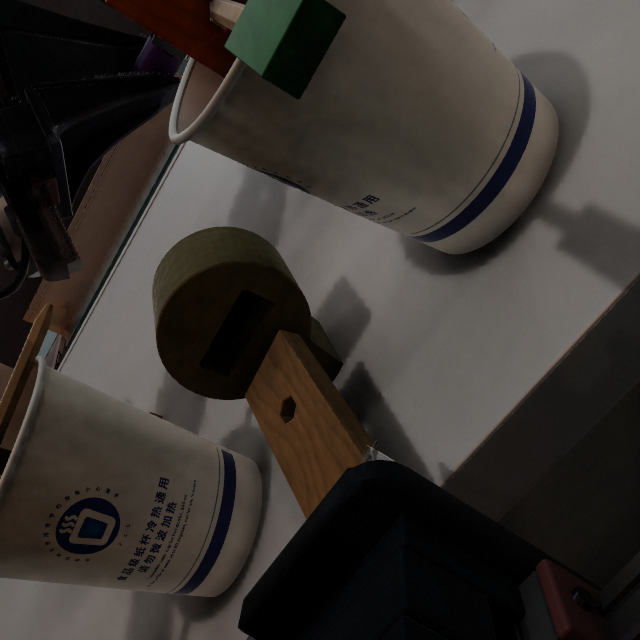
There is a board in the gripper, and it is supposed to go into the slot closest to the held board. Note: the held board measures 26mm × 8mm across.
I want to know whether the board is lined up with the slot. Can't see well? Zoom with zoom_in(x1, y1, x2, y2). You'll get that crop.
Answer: zoom_in(80, 200, 420, 540)
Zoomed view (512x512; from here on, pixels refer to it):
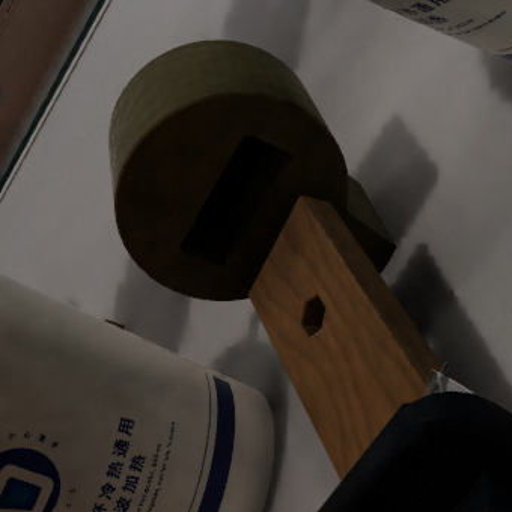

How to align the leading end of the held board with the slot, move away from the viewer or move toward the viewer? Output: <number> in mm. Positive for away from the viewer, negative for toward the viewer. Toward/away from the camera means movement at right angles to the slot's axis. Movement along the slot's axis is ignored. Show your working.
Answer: Leading end at (288, 249), slot at (235, 202)
Gap along the axis ≈ 8.3 mm
Pushed straight in, it lands at (281, 229)
Its miss has a component of 40.7 px away from the viewer
Scale that way ≈ 4.05 px/mm
Offset = 40.7 / 4.05 = 10.0 mm
Final answer: -10.0

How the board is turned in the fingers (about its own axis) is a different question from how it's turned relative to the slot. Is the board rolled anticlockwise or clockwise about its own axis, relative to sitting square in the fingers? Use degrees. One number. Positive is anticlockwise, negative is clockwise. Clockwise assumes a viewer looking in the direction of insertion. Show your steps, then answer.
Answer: Across its leading end, its midline runs from (262, 298) to (315, 197)
Square in the fingers, that would run from (257, 297) to (320, 199)
So it's rolled about 6° anticlockwise
Final answer: +6

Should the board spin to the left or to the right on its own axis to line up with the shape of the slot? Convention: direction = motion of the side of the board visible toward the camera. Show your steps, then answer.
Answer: Across its leading end, its midline runs from (262, 298) to (315, 197)
Matched to the slot, that would run from (258, 297) to (319, 198)
So it's rolled about 4° to the left
Final answer: right

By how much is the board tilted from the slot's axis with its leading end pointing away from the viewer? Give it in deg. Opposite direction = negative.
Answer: -7

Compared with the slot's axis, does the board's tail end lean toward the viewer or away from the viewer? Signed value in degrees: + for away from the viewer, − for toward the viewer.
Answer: +7

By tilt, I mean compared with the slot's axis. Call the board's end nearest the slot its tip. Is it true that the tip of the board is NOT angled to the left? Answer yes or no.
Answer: no

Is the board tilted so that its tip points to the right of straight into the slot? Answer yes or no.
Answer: no
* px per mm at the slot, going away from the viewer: 4.2
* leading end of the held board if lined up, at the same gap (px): (241, 221)
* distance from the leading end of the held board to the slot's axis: 12.3 mm
